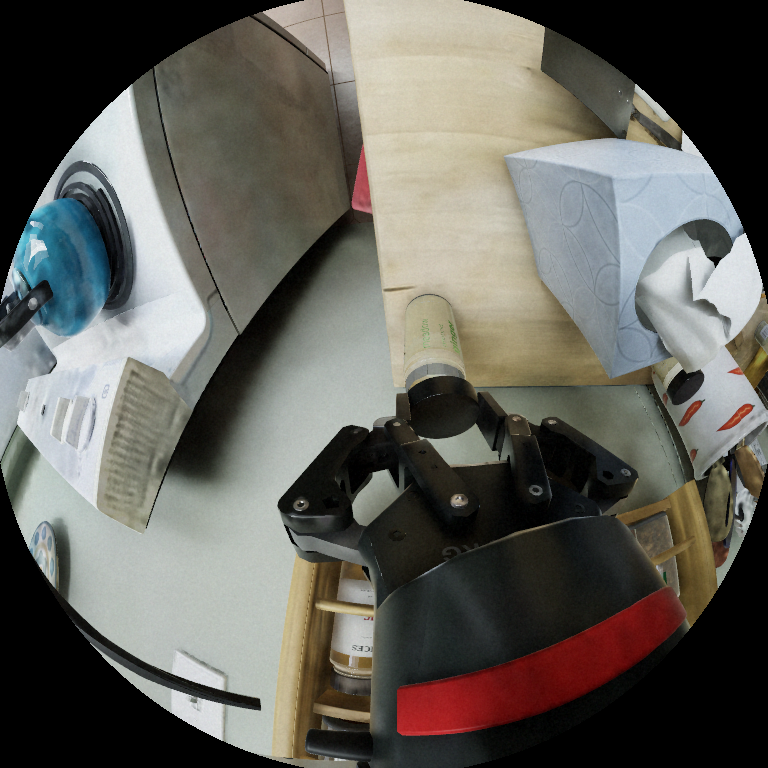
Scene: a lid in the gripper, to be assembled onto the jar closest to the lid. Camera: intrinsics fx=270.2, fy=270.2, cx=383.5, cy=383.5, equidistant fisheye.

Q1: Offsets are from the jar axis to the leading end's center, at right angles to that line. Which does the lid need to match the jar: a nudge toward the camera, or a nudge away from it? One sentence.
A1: It needs a nudge away from the camera.

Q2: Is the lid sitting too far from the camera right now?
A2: No

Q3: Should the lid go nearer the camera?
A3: No

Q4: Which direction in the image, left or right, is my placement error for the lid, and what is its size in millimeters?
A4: Right, 2.7 mm

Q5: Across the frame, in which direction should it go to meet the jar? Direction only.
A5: left

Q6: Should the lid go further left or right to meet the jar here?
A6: left

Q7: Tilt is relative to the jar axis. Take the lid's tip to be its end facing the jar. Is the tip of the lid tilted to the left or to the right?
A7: The tip is tilted to the left.
